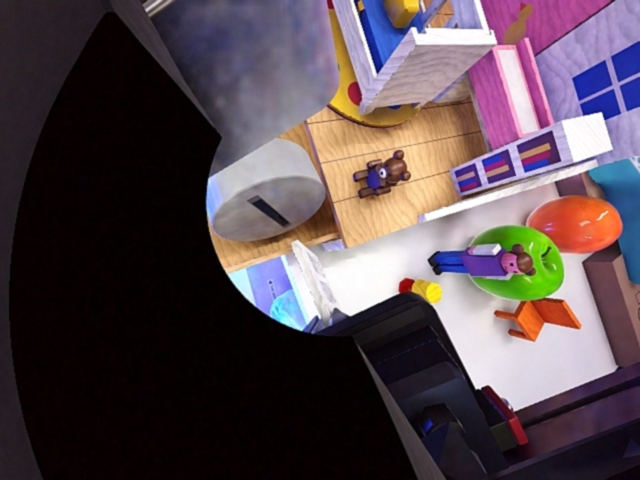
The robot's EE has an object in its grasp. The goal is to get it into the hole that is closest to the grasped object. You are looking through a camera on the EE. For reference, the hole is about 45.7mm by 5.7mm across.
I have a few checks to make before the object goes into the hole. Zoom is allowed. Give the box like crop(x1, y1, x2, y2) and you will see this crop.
crop(180, 150, 380, 350)
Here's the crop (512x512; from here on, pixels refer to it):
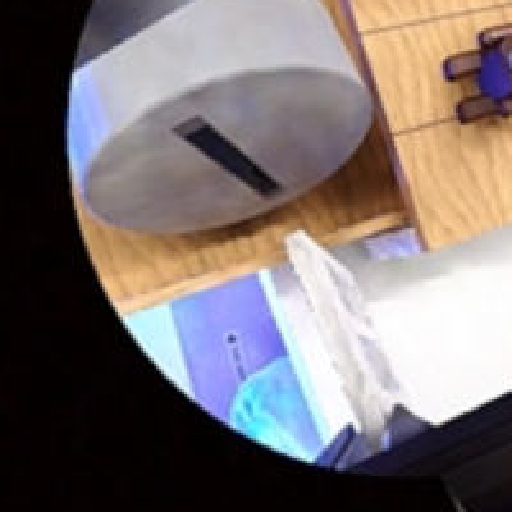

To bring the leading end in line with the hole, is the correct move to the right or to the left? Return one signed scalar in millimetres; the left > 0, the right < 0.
+10.5

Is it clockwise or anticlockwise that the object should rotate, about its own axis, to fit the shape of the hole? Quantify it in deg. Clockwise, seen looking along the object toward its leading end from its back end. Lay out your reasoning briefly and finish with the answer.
Across its leading end, its midline runs from [312, 262] to [329, 253]
Matched to the hole, that would run from [312, 262] to [329, 253]
So it's rolled about 0°
=> 0 degrees

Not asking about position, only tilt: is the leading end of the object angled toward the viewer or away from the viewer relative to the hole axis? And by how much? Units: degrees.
6 degrees away

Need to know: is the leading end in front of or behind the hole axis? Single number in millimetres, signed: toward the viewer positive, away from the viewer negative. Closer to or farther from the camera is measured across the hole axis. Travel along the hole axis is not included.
-17.6
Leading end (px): [321, 258]
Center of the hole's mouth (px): [239, 165]
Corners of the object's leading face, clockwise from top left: [281, 238], [300, 228], [351, 273], [337, 280]
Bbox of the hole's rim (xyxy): [183, 124, 280, 195]
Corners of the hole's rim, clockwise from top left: [183, 136], [206, 124], [280, 186], [262, 195]
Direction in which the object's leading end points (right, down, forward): [-0.40, -0.83, 0.38]
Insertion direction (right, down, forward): [-0.39, -0.88, 0.28]
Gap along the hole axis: 25.5 mm
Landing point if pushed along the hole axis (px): [287, 177]
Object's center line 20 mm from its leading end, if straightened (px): [349, 326]
